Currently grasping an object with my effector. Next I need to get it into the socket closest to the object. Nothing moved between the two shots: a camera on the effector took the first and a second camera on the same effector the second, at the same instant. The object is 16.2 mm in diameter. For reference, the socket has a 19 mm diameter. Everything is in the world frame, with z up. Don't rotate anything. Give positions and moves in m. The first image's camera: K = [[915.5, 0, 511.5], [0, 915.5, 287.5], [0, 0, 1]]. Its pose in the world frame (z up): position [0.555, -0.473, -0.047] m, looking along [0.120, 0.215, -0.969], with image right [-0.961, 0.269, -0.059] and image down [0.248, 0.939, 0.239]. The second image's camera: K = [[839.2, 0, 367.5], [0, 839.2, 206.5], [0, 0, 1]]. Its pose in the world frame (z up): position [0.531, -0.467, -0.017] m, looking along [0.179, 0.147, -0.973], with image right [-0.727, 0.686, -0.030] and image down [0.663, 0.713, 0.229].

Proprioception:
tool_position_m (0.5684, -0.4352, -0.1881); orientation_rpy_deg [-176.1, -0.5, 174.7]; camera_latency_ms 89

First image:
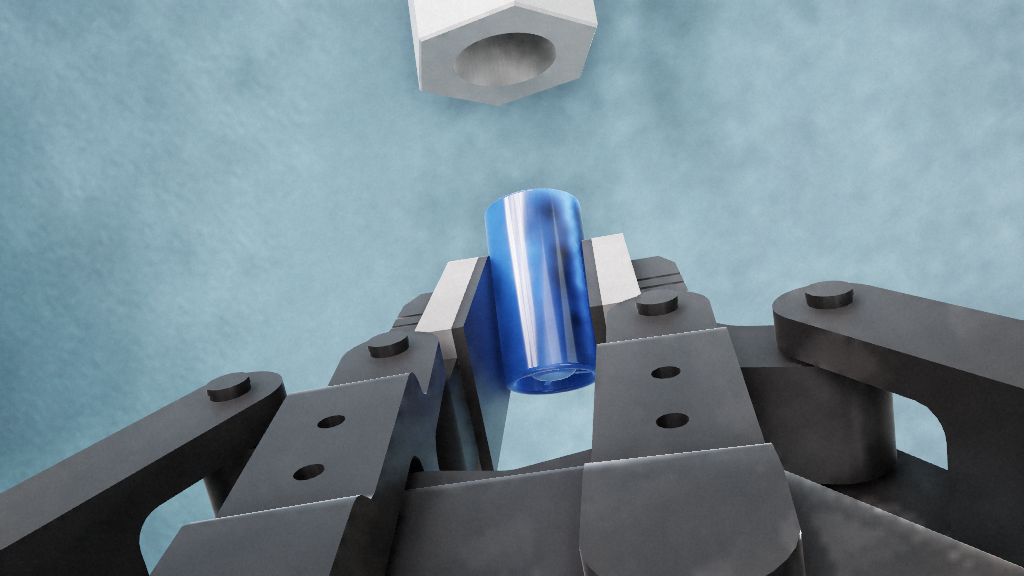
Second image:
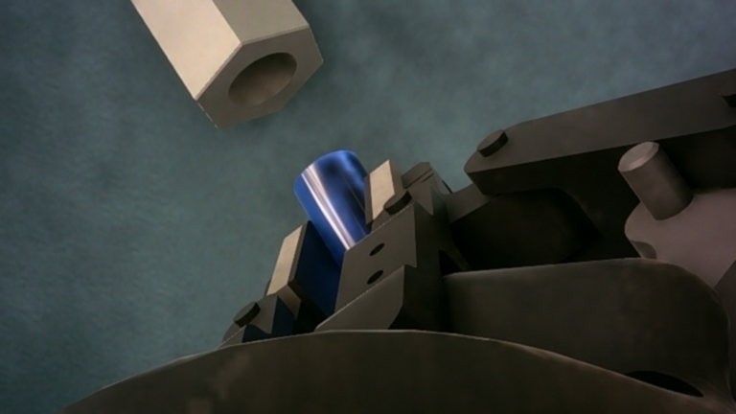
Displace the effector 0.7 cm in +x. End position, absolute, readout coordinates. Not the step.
(0.5754, -0.4352, -0.1881)
